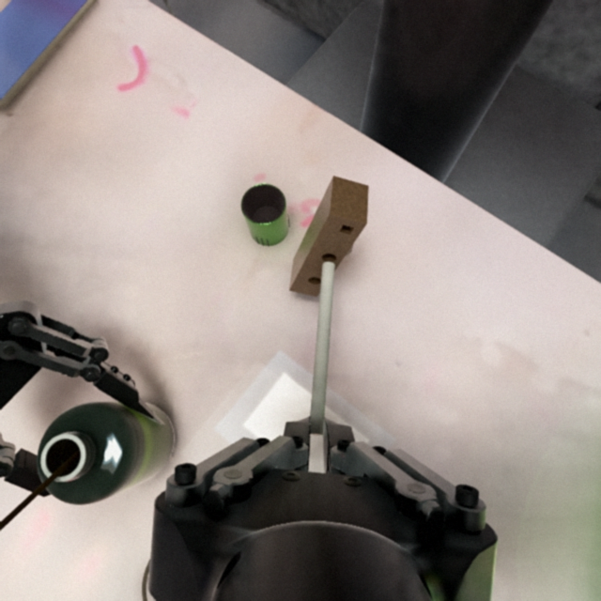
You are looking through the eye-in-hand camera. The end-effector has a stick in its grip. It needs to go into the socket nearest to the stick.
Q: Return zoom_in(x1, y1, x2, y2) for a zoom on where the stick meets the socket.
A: zoom_in(270, 220, 370, 320)
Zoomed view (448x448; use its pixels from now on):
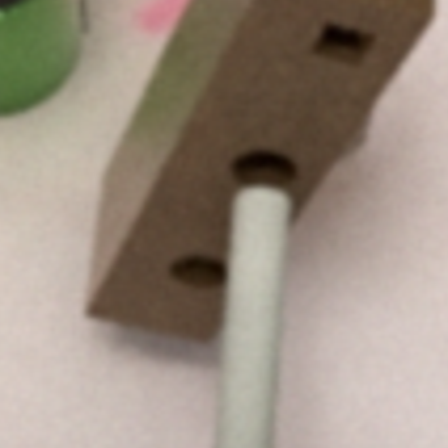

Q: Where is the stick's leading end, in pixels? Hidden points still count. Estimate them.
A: (262, 199)

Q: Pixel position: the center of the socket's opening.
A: (264, 170)

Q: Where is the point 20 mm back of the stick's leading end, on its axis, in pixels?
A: (252, 326)

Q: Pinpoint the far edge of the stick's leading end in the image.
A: (261, 212)

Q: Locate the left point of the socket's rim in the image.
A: (230, 167)

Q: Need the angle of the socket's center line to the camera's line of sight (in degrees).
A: 56

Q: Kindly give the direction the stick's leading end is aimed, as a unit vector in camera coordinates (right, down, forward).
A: [0.09, -0.92, 0.39]

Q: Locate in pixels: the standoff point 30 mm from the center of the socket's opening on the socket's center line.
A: (247, 350)

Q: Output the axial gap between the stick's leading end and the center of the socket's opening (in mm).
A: 7

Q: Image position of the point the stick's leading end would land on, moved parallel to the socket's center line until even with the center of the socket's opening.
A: (266, 159)

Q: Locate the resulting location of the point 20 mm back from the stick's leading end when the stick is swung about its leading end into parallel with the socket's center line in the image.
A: (251, 321)

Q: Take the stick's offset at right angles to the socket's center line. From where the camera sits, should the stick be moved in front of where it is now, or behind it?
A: behind

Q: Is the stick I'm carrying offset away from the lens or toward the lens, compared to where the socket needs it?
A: It's offset toward the lens.

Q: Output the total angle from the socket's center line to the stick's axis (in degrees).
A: 5

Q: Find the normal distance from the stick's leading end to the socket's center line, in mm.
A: 3
